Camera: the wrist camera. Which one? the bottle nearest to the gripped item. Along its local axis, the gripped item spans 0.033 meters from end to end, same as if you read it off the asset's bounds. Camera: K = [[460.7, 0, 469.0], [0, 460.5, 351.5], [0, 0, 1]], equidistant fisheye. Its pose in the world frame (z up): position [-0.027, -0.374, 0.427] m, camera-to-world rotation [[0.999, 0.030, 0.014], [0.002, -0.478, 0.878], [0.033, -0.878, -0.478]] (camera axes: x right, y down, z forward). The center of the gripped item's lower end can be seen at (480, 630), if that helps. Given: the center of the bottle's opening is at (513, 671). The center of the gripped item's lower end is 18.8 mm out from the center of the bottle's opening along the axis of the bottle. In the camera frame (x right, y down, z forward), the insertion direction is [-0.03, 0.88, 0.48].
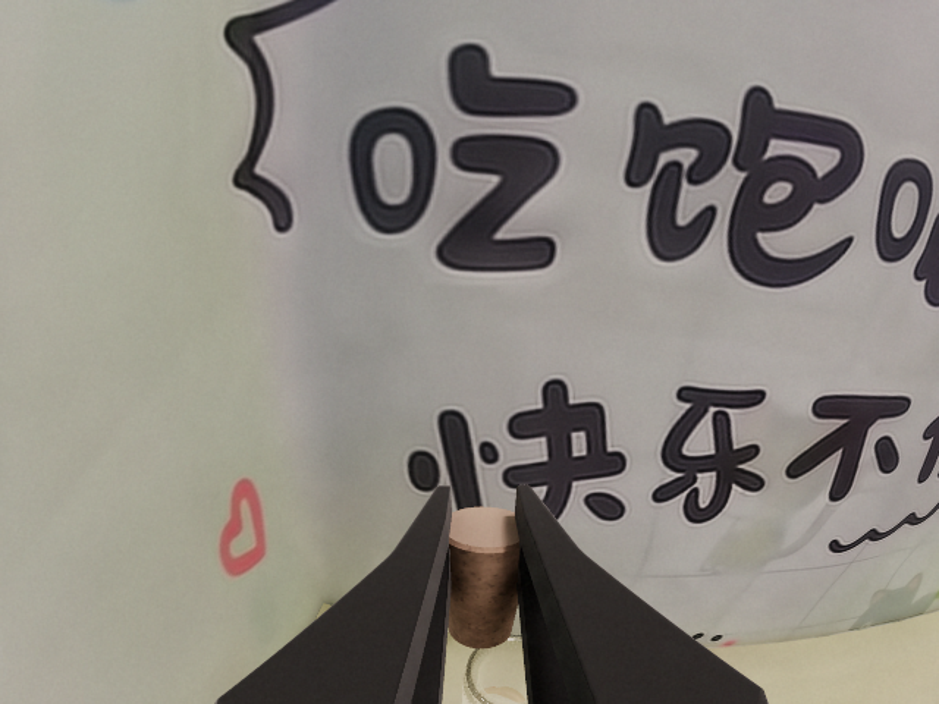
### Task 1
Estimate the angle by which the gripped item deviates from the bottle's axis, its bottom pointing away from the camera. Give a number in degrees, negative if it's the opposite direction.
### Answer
-21.9
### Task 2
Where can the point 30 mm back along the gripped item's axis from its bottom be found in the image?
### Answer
(485, 537)
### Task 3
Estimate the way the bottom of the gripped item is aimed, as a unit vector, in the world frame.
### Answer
[0.00, -0.38, -0.93]
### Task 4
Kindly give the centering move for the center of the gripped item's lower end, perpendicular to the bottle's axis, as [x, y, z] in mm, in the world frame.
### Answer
[10.6, -4.9, 0.0]
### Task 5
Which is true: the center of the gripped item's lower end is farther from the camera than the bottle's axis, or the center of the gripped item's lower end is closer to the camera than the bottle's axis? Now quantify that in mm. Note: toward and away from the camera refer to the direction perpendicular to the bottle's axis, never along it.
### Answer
farther, 3 mm
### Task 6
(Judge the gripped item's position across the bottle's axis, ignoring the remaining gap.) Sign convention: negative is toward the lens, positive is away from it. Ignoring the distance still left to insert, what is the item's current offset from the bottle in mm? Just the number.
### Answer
3
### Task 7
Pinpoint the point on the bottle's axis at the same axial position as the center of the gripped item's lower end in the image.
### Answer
(520, 645)
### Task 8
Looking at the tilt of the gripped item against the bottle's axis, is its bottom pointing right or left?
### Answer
right
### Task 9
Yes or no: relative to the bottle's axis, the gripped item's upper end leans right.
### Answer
no
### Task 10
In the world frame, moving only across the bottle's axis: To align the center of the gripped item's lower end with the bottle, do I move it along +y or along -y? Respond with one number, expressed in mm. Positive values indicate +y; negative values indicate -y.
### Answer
-5
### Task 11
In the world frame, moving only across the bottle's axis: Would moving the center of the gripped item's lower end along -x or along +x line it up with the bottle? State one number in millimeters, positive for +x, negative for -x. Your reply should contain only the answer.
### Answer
11
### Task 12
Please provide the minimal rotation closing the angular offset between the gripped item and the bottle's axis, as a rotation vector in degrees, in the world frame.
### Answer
[22, 0, 0]
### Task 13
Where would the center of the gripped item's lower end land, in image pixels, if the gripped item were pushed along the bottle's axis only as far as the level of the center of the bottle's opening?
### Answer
(476, 657)
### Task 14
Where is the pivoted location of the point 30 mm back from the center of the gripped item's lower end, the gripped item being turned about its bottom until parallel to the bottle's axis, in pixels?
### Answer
(486, 571)
